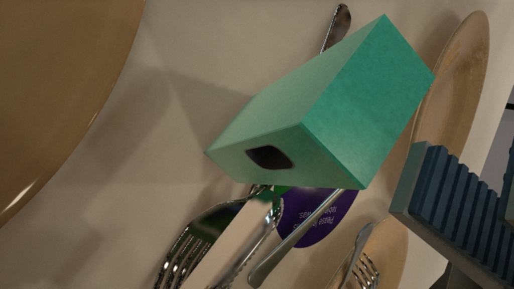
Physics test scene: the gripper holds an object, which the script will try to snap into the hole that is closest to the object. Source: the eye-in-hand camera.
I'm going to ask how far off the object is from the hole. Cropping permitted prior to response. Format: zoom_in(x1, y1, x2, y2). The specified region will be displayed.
zoom_in(180, 99, 370, 289)
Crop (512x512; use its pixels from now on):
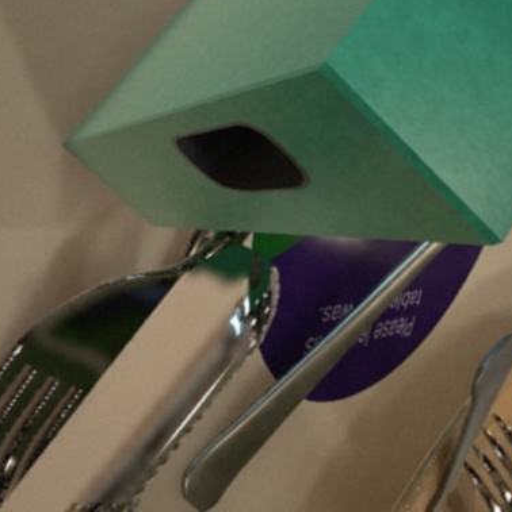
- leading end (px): x=259, y=256
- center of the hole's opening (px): x=236, y=161
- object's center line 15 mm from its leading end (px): x=169, y=368
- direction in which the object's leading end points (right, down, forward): [0.64, -0.75, 0.17]
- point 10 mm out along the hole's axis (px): x=179, y=233
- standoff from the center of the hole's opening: 5.9 mm
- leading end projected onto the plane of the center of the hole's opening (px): x=290, y=214
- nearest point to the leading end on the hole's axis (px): x=203, y=203
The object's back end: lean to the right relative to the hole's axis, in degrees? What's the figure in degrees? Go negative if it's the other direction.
-2
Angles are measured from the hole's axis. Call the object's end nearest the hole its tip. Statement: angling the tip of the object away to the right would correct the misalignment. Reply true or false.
false
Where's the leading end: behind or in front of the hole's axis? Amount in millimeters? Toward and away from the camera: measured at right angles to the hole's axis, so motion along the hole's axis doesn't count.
behind, 3.2 mm
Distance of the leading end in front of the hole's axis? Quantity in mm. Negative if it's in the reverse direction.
-3.2
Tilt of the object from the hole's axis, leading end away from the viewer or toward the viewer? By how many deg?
toward, 9 degrees
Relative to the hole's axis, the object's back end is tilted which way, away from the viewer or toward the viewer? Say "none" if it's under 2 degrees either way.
away
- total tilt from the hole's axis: 9 degrees
